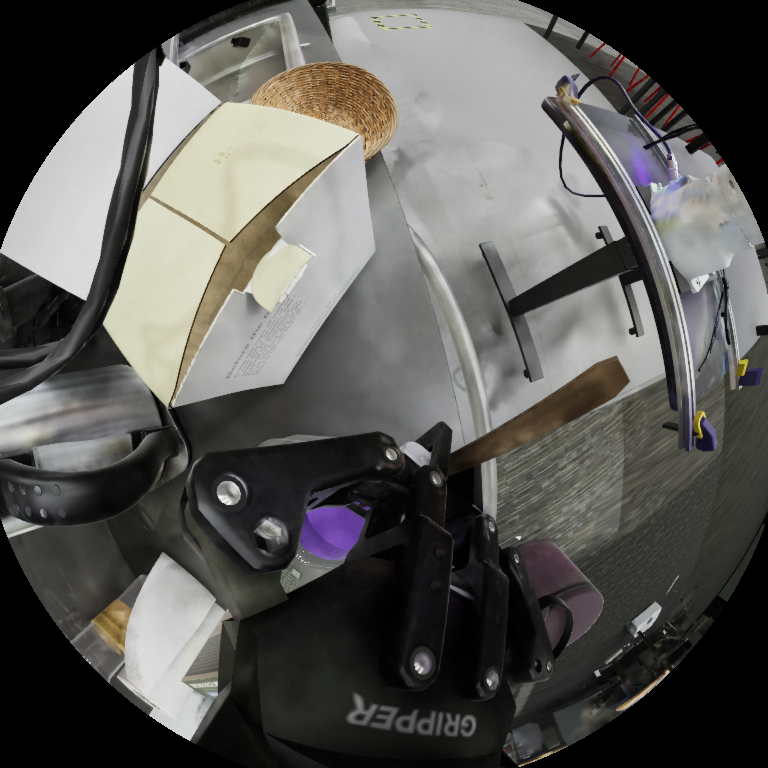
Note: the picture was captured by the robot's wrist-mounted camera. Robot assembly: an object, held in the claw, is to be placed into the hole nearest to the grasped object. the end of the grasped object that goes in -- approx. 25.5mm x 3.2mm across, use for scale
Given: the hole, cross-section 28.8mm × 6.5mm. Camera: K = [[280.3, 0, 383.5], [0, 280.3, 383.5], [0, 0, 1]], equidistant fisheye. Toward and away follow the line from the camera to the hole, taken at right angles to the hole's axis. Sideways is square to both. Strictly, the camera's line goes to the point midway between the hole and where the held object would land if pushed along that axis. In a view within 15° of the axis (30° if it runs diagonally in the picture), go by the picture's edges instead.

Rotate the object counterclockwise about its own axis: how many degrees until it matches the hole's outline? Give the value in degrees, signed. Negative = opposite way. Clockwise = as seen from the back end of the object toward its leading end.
9.6
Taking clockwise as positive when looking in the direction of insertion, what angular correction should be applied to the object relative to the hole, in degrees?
-9.6°
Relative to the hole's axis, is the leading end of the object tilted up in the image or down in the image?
up
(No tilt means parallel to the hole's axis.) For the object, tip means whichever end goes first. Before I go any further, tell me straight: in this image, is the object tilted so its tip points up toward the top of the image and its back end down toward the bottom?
Yes
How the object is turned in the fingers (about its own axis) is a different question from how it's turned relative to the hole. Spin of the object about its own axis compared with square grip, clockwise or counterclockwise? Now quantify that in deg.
clockwise, 7.6°
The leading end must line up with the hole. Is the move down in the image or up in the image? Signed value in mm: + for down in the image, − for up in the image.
-1.2
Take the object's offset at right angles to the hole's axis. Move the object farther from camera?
Yes
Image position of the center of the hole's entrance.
(350, 505)
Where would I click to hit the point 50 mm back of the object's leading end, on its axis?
(405, 483)
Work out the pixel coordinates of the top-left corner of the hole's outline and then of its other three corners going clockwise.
(335, 490), (368, 511), (365, 518), (332, 497)
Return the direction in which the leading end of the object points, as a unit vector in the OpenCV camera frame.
[-0.59, 0.50, 0.64]
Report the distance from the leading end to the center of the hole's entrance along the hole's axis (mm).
17.1 mm
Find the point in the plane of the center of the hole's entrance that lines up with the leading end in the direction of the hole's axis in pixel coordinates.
(347, 509)
